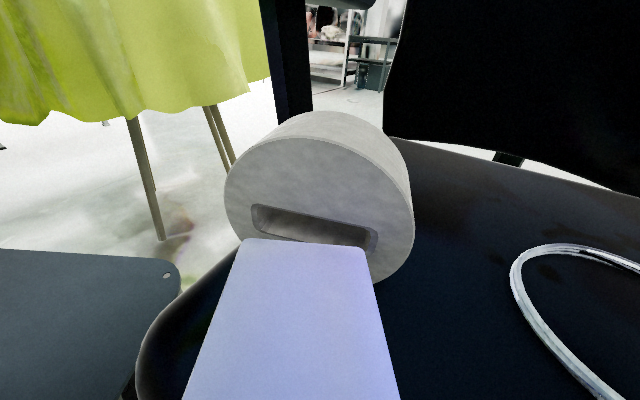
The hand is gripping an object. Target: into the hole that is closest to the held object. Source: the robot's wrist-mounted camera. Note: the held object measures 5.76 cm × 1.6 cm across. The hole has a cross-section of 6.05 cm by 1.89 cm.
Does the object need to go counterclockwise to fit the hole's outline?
Yes
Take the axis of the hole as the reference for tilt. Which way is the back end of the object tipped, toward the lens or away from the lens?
Toward the lens
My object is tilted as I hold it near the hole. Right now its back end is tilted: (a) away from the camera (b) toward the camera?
b
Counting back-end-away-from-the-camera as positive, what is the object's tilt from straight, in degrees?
-6 degrees
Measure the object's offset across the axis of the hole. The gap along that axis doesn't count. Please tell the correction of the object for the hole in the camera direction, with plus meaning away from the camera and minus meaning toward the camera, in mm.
-1.5 mm
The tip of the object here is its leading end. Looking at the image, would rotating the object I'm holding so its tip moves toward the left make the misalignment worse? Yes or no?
Yes
